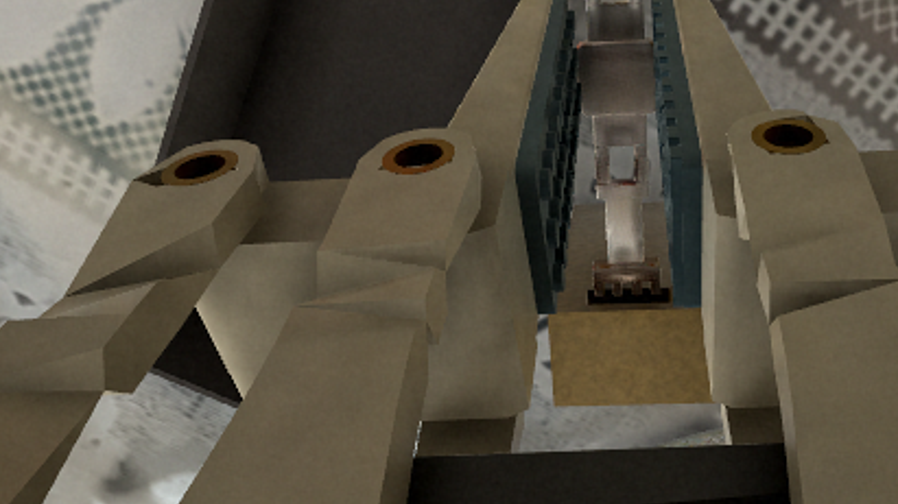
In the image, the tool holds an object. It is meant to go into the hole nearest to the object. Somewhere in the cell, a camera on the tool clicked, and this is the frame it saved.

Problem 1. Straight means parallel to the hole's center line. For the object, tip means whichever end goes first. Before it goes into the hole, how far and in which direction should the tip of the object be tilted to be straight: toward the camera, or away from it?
7° toward the camera
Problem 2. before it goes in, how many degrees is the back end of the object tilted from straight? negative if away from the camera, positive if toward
+7°
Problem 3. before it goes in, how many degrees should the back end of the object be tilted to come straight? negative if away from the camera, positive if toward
-7°
